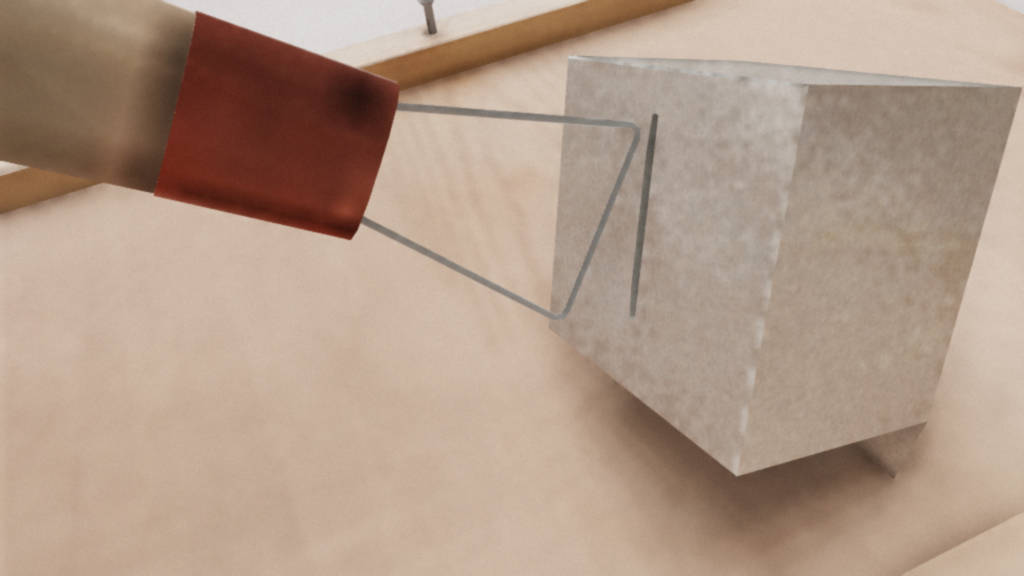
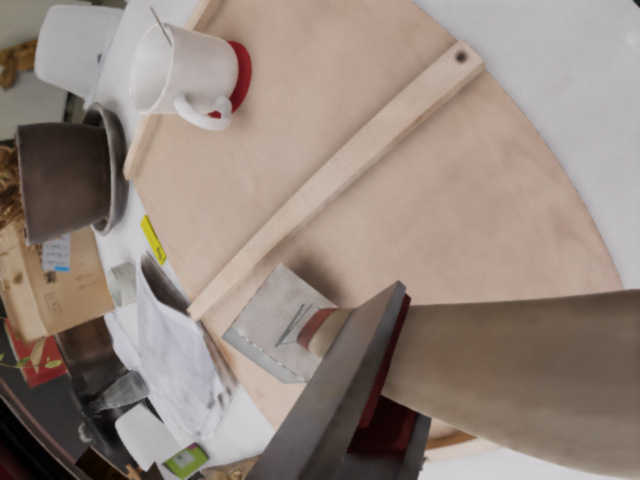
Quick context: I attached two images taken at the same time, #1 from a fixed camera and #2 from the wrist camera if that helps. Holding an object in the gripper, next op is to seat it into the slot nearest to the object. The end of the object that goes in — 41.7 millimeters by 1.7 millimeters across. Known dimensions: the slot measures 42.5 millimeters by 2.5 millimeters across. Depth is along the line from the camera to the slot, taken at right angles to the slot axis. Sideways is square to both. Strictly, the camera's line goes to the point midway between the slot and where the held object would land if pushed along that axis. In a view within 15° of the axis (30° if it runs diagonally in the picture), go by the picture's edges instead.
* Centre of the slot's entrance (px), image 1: (642, 221)
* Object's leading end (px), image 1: (603, 228)
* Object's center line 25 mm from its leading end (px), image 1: (495, 196)
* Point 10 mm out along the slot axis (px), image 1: (599, 224)
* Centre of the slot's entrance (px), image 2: (290, 325)
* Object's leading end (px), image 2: (296, 322)
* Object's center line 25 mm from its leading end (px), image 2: (303, 324)
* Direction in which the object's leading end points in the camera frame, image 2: [-0.25, 0.20, 0.95]
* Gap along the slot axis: 8.1 mm
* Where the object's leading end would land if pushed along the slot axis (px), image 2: (292, 324)
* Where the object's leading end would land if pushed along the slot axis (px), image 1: (637, 225)
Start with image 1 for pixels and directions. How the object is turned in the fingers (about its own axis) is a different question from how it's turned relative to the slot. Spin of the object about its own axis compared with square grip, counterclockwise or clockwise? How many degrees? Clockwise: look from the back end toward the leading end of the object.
1° clockwise
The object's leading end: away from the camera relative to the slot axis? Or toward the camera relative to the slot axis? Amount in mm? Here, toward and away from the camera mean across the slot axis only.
1.6 mm away
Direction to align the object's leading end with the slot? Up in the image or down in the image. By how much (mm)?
0.7 mm up
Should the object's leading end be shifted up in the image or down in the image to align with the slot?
Up
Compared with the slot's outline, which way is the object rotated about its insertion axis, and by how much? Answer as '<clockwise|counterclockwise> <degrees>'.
clockwise 3
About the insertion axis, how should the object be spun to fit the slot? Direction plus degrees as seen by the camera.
CCW 3°
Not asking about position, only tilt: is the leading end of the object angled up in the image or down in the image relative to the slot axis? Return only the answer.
Down
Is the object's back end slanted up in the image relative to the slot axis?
Yes
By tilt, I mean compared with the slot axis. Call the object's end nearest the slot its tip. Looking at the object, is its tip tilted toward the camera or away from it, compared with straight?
away
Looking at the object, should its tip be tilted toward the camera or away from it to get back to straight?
toward
